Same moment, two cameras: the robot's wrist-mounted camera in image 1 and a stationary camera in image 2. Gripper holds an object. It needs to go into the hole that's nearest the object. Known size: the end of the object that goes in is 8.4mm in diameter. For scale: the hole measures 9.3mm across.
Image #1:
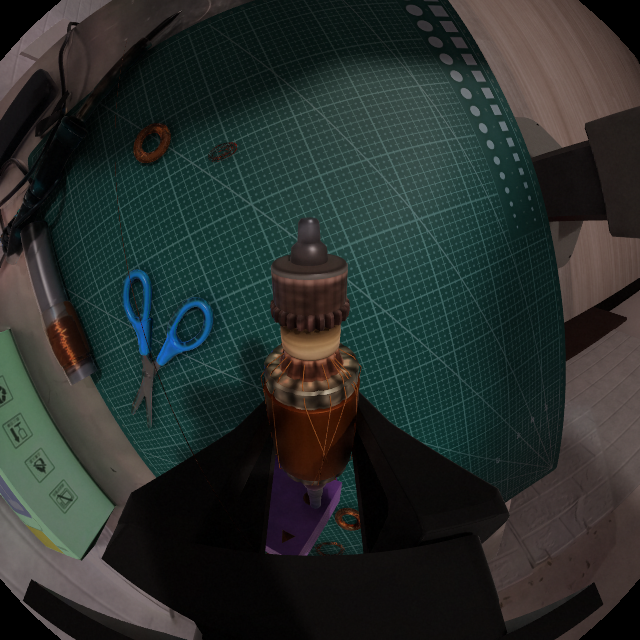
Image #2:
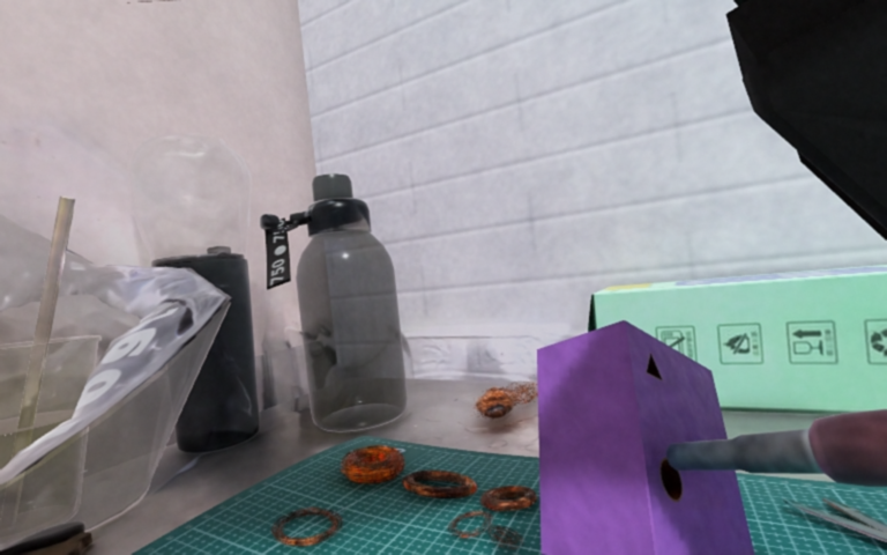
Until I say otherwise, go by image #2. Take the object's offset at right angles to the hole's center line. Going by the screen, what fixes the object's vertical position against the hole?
Bring it lower

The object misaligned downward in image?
No

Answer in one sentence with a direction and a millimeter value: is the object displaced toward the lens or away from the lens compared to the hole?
It is displaced 4 mm toward the lens.

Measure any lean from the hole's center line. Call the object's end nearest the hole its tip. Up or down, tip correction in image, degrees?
Down 3°
